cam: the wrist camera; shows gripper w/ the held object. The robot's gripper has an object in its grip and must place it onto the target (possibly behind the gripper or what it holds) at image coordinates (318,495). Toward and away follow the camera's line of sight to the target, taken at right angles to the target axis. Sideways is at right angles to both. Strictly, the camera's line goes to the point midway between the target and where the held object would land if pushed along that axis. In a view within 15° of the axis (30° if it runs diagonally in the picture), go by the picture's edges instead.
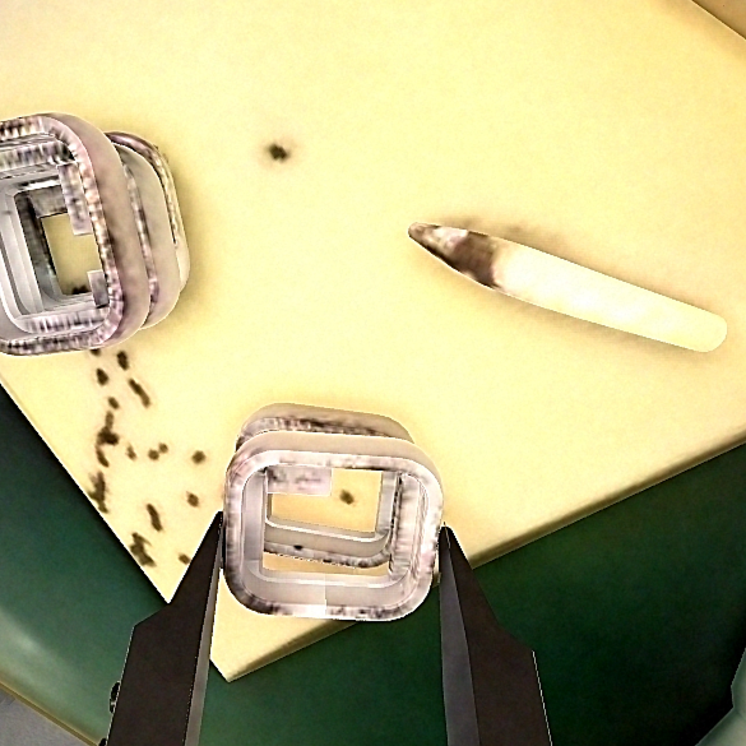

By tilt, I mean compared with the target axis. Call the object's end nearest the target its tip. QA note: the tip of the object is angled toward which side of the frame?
Left
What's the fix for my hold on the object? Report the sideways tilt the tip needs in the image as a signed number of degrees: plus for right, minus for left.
11°
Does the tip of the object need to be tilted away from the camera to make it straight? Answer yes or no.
no
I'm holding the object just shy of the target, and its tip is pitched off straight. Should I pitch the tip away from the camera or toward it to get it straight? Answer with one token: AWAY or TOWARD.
TOWARD
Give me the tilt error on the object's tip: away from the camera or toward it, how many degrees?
Away from the camera, 7°
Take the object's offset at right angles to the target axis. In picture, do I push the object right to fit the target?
No
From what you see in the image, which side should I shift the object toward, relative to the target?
The left
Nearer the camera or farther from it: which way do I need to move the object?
Farther from it.
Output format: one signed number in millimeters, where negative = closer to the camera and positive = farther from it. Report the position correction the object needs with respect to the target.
4.7
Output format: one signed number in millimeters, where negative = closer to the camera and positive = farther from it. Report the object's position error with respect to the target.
-4.7
